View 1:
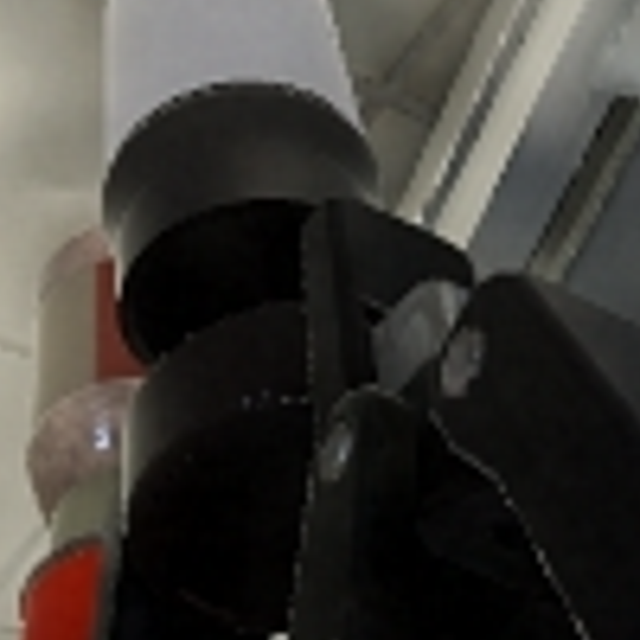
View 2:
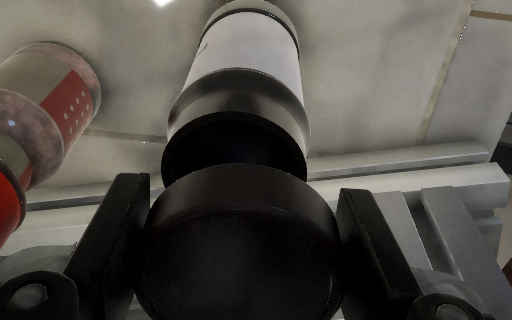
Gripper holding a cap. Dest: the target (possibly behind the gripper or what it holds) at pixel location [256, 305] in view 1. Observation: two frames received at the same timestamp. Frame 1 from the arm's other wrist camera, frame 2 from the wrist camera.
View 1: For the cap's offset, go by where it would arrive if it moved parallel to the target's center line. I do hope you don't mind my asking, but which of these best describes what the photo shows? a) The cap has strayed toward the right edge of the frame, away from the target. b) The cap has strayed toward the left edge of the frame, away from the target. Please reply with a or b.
a

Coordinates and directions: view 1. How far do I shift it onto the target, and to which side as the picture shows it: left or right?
3 mm to the left

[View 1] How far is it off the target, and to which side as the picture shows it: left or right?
3 mm to the right

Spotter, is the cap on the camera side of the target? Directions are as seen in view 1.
Yes

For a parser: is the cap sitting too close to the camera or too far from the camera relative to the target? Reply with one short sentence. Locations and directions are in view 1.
It is too close to the camera.

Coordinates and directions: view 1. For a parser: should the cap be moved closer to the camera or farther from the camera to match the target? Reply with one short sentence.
It should be moved farther from the camera.
